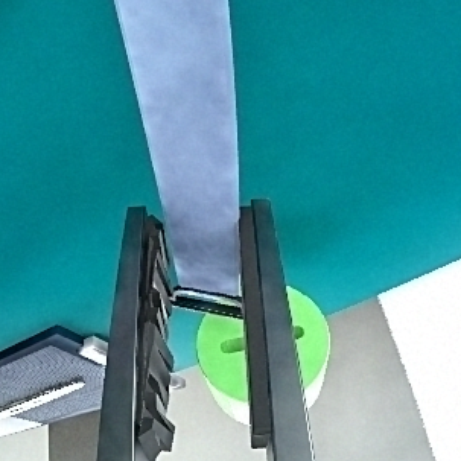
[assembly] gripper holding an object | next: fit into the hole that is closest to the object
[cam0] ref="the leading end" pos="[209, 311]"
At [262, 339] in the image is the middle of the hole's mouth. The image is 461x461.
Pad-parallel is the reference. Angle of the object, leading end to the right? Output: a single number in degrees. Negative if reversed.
2
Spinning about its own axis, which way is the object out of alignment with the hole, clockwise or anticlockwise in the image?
It's out clockwise.
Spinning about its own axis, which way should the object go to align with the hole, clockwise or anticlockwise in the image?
It should go anticlockwise.
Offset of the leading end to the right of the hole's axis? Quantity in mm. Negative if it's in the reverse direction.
-14.1
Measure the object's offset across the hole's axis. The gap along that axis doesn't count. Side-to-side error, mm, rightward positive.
-14.1 mm
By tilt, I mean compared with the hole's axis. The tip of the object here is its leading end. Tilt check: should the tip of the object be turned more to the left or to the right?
right
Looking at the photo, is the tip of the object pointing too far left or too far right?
It's pointing too far left.
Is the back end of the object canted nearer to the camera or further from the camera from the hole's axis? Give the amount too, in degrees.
Nearer, 1°
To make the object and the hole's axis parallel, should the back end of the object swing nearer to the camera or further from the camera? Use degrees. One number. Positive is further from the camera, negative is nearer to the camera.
1
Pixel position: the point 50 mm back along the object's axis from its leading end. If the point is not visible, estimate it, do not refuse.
[183, 197]
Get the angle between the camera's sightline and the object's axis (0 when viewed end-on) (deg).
28°
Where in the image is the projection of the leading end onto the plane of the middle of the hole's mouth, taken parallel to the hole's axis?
[220, 345]
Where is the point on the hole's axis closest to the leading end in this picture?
[258, 305]
